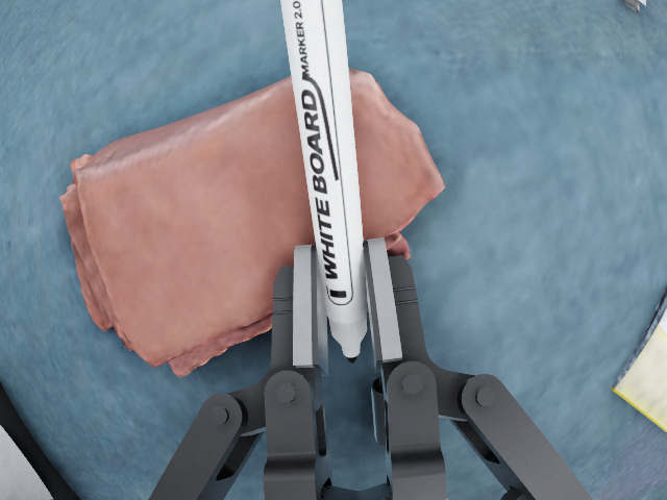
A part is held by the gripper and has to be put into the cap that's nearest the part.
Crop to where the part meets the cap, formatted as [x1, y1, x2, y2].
[270, 280, 410, 420]
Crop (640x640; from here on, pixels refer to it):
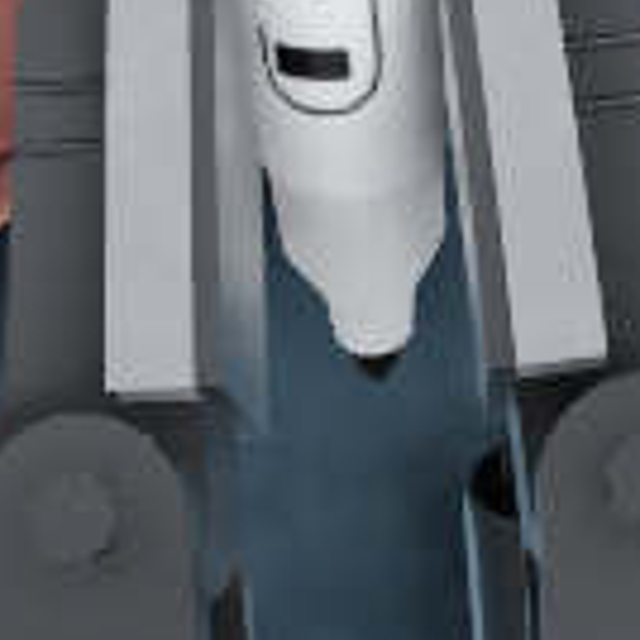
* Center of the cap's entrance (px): (546, 477)
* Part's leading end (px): (378, 375)
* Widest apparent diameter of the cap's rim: 148 px
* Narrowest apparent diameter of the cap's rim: 87 px
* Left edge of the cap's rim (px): (472, 485)
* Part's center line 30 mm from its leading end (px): (348, 96)
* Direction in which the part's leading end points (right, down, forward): [0.11, 0.88, 0.46]
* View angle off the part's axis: 43°
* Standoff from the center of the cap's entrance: 12.2 mm
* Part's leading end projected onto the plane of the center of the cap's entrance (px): (392, 488)
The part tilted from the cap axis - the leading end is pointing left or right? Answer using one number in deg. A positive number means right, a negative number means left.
-1
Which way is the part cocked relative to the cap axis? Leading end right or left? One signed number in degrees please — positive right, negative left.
-1
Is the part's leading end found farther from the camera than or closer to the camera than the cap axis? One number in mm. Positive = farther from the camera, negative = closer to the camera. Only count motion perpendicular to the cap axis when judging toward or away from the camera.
+0.6
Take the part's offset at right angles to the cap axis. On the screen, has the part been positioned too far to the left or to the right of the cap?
It has been positioned too far to the left.
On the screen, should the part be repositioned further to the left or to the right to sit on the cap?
It should be repositioned further to the right.
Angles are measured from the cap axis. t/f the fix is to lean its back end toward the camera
false
